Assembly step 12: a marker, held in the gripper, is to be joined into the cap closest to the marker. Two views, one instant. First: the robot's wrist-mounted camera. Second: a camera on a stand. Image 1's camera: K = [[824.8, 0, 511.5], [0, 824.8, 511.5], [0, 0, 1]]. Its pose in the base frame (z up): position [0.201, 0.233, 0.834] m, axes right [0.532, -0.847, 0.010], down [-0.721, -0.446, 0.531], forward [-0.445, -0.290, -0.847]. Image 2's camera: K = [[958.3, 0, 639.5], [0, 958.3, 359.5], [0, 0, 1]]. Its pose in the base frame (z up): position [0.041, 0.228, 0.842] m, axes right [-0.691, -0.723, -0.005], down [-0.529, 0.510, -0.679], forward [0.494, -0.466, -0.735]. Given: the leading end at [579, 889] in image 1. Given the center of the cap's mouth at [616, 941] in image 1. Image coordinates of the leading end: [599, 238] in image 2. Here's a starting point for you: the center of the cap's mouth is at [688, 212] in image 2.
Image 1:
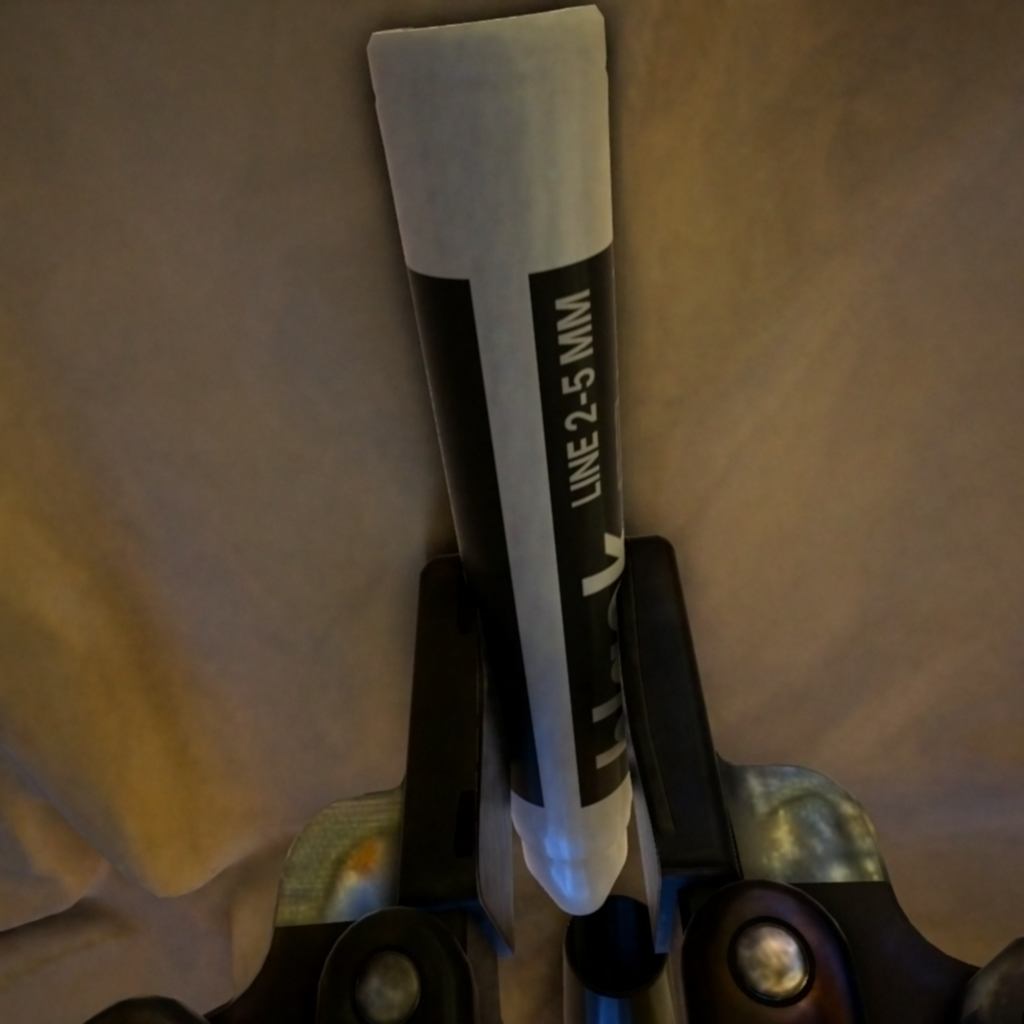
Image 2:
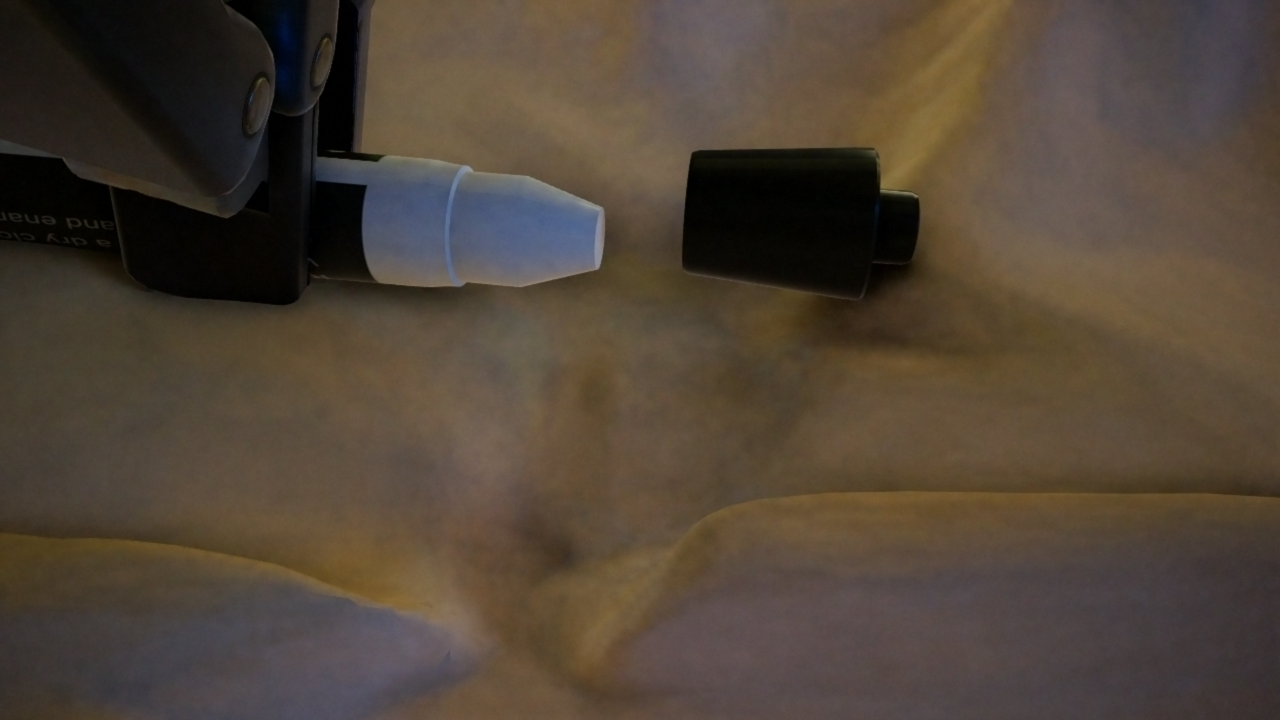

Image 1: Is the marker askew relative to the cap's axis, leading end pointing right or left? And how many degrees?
0.3° left
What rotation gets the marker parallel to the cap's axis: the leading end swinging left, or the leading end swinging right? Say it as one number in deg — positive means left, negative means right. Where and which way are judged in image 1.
-0.3
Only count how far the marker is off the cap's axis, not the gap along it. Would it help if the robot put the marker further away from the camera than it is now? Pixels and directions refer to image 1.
No
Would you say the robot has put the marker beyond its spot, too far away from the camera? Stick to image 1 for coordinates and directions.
Yes
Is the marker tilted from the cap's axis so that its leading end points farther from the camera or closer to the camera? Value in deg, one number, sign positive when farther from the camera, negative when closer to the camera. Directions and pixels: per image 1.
0.6
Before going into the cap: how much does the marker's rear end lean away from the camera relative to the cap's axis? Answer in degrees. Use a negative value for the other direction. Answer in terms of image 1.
-0.6
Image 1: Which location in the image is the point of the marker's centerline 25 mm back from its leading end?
[567, 773]
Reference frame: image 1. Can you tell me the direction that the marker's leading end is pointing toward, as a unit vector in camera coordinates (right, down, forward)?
[0.11, 0.84, 0.53]
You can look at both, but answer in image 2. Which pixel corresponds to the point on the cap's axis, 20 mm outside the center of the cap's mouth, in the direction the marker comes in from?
[537, 201]
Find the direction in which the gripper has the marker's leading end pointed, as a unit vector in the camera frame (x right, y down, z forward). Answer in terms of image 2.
[0.99, 0.10, -0.10]
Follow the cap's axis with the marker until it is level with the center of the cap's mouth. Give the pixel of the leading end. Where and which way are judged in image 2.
[684, 244]
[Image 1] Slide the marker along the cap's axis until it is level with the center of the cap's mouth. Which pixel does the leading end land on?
[585, 932]
